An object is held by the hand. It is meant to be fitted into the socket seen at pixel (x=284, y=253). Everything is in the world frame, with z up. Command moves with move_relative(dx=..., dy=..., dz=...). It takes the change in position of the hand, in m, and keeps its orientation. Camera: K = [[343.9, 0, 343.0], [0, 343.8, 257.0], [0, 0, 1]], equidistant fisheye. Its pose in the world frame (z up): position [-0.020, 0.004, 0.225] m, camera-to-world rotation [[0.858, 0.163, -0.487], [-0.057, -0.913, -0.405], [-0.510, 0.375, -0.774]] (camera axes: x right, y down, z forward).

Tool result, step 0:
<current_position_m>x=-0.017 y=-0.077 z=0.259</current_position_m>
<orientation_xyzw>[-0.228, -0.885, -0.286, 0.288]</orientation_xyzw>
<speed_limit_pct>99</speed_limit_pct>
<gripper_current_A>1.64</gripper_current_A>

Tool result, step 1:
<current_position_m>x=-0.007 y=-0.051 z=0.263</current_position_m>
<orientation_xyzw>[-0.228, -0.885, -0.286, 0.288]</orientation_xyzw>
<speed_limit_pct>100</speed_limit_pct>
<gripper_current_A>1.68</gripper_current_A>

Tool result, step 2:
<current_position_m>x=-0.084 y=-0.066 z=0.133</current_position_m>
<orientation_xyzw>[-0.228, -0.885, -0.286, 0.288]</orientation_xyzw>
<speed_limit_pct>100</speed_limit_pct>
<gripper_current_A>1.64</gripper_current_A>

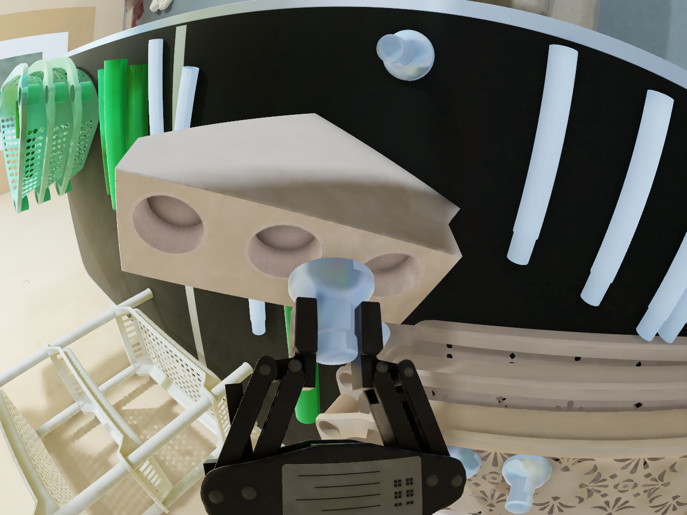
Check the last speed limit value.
100%

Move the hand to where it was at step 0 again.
move_relative(dx=0.067, dy=-0.011, dz=0.126)
